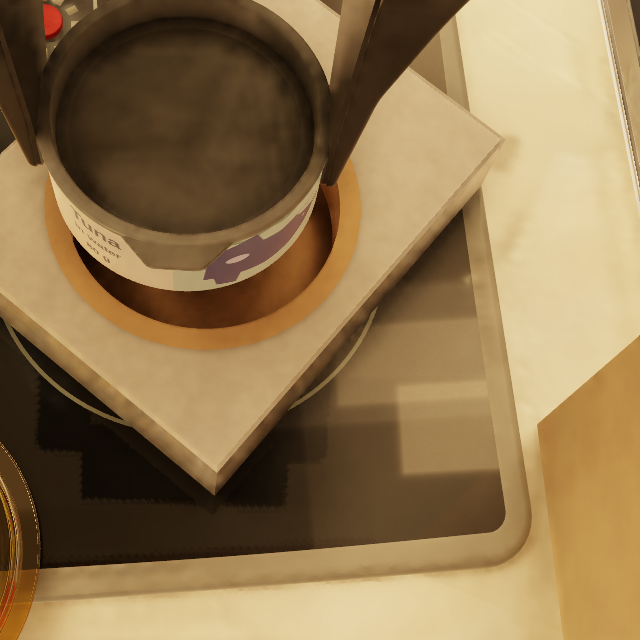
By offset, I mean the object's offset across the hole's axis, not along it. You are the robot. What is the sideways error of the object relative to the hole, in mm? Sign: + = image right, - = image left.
-4.5 mm

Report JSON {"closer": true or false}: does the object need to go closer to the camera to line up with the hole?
{"closer": true}

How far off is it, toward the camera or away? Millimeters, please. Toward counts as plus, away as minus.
-4.8 mm

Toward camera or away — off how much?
4.8 mm away from the camera.
